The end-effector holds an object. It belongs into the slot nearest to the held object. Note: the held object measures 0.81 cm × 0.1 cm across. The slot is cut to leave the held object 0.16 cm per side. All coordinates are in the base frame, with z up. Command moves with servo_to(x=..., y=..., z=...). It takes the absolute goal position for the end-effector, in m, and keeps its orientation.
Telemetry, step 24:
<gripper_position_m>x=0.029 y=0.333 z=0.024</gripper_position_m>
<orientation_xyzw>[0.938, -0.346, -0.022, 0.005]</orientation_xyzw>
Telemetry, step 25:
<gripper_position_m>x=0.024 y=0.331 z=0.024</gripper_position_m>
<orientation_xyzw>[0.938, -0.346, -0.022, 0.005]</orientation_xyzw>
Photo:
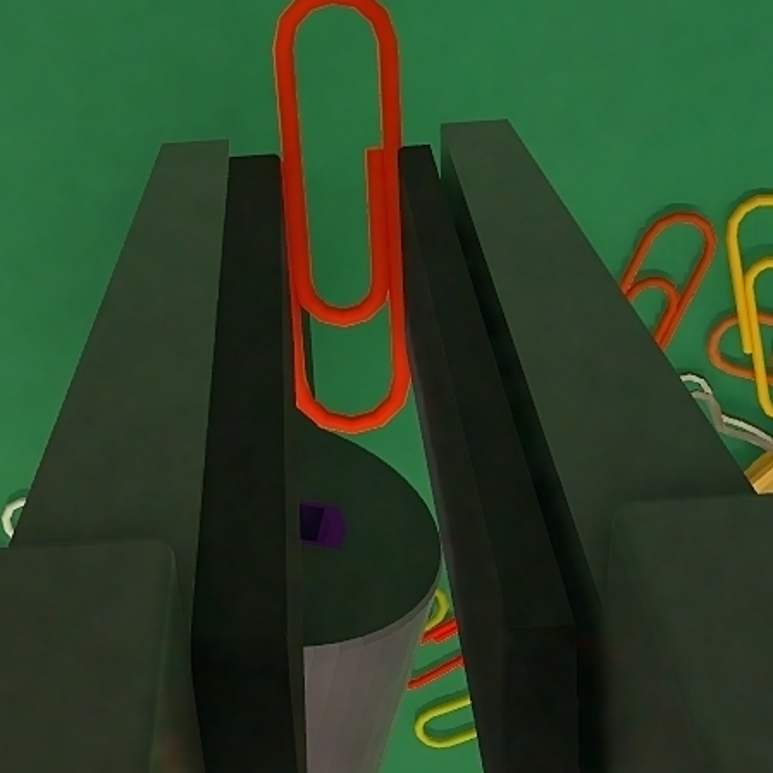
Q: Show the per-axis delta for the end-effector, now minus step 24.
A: x=-0.005 y=-0.002 z=0.000
